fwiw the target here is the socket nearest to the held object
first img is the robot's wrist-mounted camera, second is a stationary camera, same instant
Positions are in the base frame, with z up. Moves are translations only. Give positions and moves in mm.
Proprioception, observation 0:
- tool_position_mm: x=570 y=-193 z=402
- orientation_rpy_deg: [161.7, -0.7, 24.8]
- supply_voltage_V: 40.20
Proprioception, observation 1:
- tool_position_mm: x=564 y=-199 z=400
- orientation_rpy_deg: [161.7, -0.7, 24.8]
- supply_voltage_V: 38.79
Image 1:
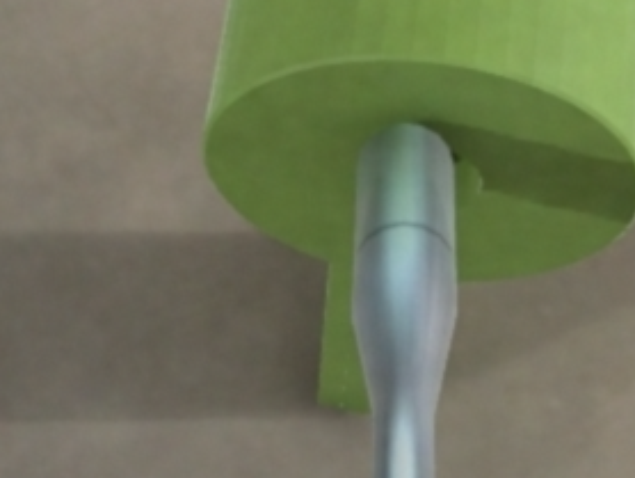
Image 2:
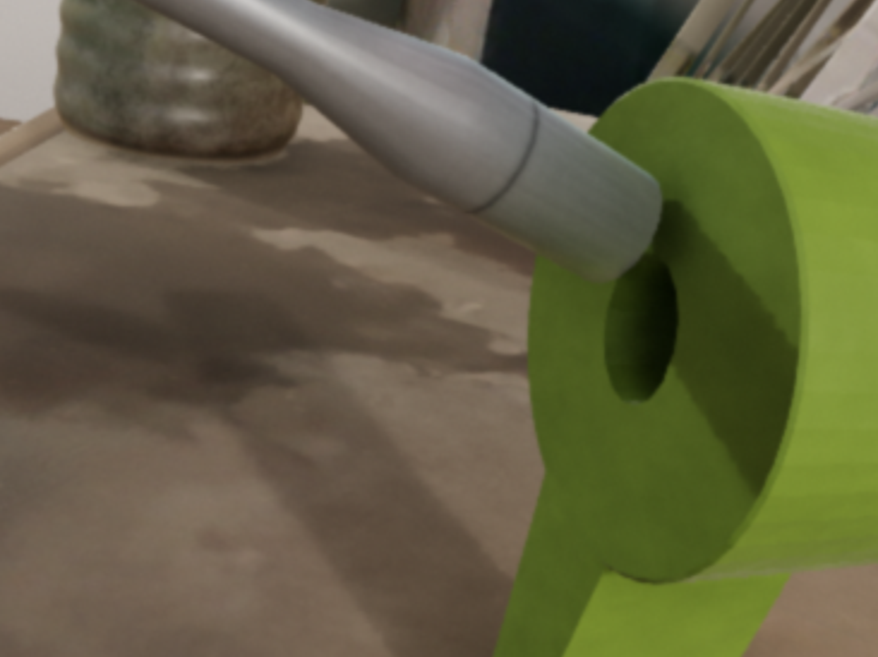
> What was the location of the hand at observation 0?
x=570 y=-193 z=402
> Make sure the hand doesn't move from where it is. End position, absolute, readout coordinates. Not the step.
x=564 y=-199 z=400
